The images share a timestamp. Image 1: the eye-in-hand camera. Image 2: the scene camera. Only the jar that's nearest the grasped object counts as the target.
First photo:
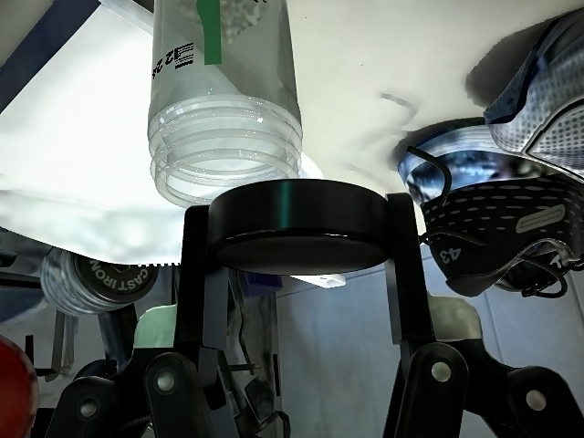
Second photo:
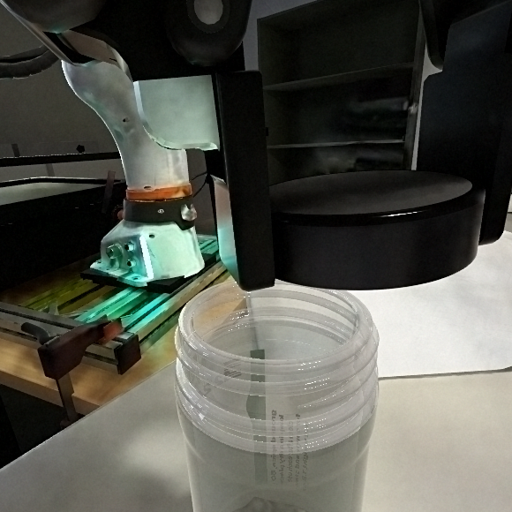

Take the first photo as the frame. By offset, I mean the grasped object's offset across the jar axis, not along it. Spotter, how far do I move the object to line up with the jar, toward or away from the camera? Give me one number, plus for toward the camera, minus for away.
-7.2 mm

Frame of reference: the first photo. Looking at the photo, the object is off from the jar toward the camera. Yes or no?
Yes

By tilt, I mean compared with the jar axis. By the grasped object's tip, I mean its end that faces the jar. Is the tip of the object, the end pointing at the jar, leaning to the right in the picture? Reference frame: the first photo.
Yes

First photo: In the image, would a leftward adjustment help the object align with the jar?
Yes

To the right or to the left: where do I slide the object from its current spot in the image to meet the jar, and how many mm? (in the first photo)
To the left, 20.0 mm

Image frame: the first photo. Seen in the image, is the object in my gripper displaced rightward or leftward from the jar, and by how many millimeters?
Rightward, 20.0 mm

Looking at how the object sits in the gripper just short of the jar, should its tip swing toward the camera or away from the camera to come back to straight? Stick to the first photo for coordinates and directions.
Its tip should swing 2° away from the camera.
